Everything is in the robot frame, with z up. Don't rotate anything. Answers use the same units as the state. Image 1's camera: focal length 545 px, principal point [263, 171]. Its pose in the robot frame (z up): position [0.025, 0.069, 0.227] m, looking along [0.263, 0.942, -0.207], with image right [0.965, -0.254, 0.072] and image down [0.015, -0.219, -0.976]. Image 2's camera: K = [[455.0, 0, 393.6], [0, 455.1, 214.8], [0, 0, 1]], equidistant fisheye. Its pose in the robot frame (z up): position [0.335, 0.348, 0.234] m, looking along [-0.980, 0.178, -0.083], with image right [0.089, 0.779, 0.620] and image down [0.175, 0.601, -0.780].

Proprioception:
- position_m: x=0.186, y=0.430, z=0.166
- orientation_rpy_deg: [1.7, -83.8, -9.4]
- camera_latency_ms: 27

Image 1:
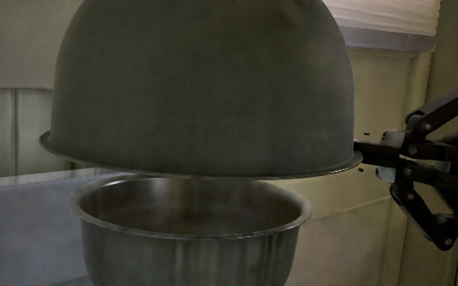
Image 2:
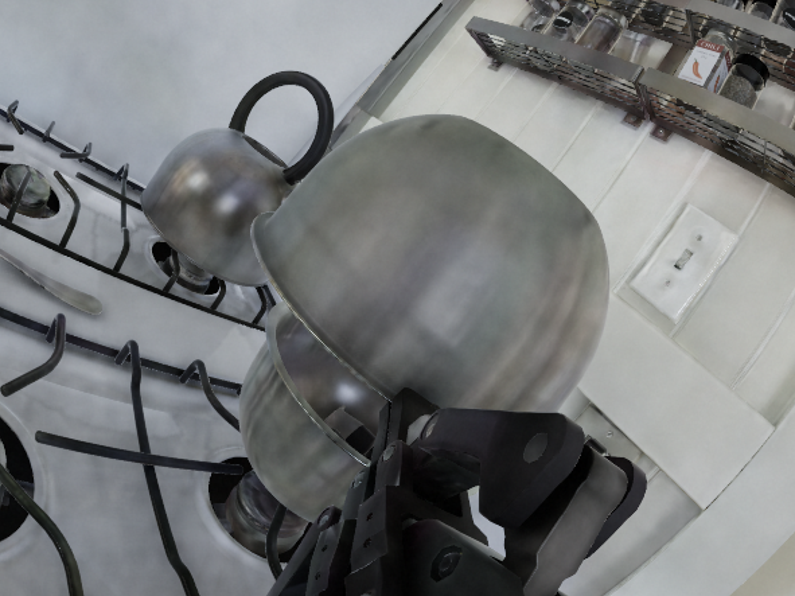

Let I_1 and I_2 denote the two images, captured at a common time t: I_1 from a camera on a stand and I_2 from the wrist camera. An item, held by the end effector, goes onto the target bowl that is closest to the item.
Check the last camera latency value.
27 ms
